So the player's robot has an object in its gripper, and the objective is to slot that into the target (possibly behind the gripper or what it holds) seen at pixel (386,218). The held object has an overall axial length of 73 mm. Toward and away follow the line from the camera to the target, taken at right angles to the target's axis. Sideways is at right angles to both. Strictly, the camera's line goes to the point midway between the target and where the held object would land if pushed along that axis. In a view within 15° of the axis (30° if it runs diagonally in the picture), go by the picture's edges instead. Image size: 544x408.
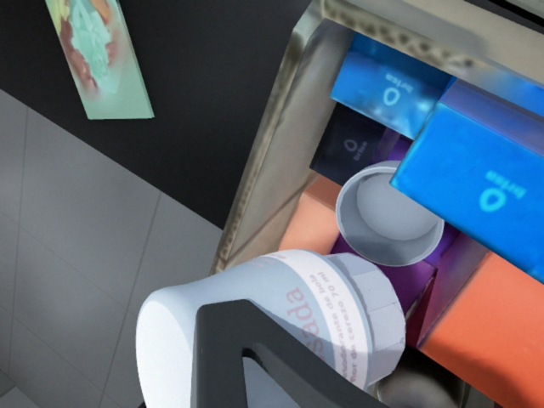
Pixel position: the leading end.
(353, 315)
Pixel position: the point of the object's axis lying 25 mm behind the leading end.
(300, 332)
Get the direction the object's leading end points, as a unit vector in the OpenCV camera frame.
[0.79, -0.08, 0.60]
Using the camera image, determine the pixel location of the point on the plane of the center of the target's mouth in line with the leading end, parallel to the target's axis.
(399, 229)
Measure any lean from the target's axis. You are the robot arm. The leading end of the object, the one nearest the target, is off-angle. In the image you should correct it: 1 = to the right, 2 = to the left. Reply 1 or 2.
2
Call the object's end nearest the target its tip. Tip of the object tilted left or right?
Right
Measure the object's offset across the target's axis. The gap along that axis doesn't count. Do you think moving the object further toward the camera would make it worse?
No
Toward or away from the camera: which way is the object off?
Away from the camera
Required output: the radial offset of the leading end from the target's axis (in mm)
8.4
